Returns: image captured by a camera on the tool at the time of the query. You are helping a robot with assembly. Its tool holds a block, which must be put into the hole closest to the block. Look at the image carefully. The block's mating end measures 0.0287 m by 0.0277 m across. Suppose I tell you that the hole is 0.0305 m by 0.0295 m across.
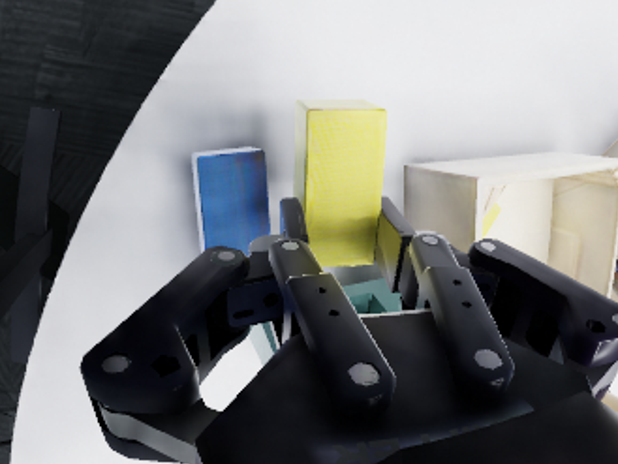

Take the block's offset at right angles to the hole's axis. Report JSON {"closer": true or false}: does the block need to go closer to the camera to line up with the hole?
{"closer": true}
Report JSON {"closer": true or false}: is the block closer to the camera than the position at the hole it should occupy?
{"closer": false}
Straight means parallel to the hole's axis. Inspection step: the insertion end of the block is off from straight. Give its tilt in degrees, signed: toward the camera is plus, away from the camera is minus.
4°
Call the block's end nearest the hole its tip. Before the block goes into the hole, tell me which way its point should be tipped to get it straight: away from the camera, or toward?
Away
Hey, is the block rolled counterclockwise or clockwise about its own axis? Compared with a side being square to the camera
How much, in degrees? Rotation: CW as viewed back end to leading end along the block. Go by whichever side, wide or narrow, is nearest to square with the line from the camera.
counterclockwise, 14 deg
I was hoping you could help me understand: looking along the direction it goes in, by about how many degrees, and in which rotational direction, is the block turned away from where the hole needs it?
10° clockwise
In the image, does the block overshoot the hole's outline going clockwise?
Yes.
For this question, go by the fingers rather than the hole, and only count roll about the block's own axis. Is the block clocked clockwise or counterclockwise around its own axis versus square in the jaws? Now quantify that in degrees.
counterclockwise, 2 deg
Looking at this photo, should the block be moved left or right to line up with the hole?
It should be moved right.
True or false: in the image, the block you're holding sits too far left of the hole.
True
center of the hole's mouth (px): (355, 317)
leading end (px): (331, 251)
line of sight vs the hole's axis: 52 deg
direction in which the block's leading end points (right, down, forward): [0.01, 0.96, 0.30]
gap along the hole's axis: 30.6 mm
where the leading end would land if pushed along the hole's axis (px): (326, 310)
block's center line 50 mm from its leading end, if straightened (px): (337, 130)
